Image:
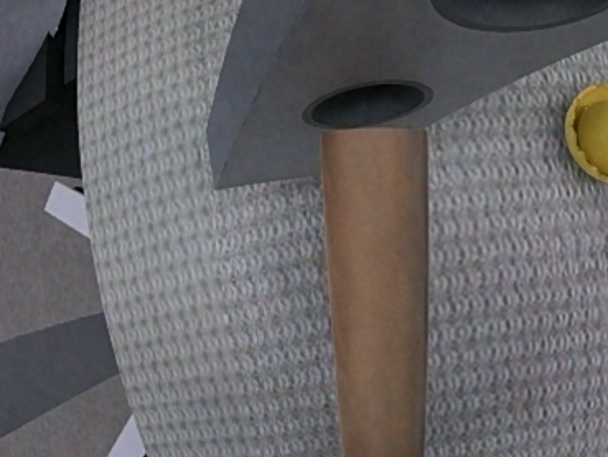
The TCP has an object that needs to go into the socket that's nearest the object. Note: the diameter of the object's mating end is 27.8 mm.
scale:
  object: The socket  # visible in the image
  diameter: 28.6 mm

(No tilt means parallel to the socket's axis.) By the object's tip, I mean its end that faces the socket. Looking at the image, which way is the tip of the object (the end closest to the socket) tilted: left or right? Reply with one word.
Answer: right
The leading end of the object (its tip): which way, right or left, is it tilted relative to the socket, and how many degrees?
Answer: Right, 9°
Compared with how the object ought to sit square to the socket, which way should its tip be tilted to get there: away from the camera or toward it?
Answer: Away from the camera
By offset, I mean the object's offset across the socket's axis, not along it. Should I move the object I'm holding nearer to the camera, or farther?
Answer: I should move it nearer.
